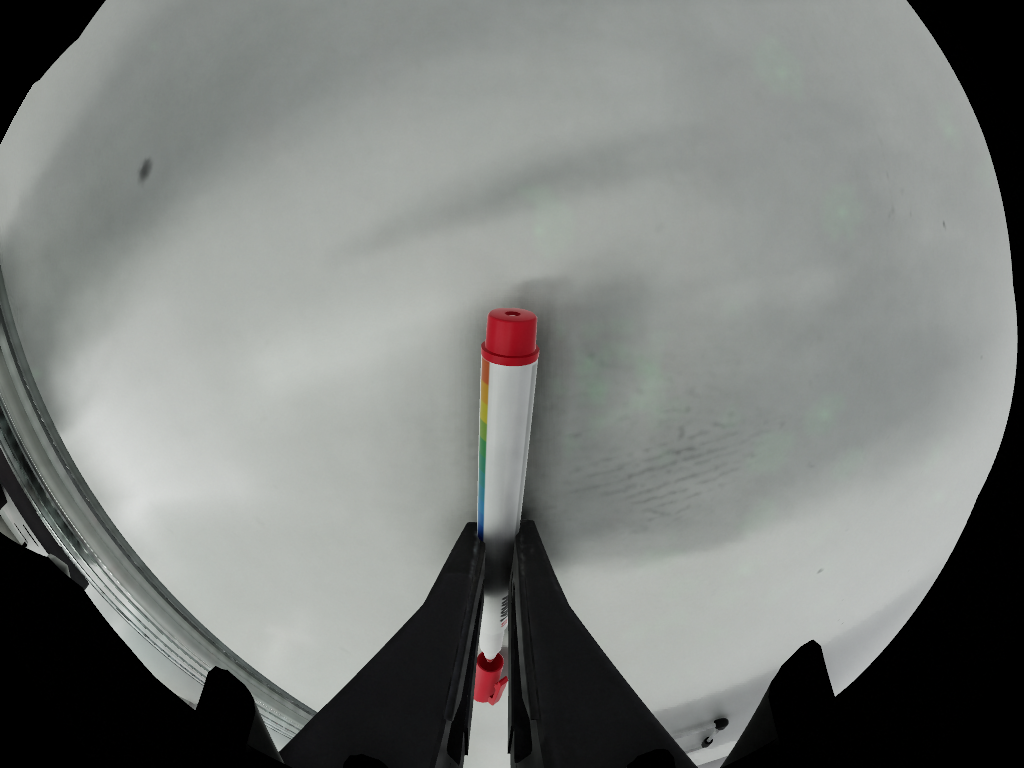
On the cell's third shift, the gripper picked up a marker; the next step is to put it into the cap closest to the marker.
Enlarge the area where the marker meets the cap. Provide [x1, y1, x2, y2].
[430, 600, 530, 700]
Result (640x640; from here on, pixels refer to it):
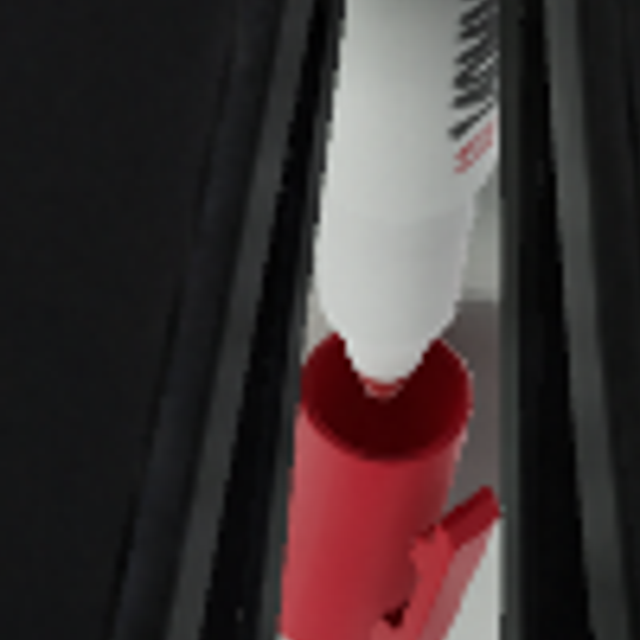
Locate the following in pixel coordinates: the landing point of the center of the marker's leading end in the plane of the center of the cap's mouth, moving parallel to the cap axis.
(381, 395)
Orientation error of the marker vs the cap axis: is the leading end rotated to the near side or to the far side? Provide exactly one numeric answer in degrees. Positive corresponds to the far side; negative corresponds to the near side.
2.5
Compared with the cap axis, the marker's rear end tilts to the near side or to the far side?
near side
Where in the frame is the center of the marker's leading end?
(382, 389)
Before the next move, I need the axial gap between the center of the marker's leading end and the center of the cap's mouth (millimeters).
0.9
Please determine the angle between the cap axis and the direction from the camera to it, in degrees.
24.8
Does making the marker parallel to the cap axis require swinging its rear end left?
no
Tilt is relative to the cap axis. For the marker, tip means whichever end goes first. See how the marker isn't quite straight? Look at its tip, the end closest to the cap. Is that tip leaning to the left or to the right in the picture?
Right
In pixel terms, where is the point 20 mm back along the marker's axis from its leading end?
(390, 260)
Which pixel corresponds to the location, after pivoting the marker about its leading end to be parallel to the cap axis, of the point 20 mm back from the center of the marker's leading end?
(415, 252)
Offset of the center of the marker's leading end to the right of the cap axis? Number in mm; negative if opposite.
-0.2
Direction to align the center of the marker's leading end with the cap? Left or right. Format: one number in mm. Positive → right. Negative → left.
0.2
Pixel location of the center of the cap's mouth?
(386, 390)
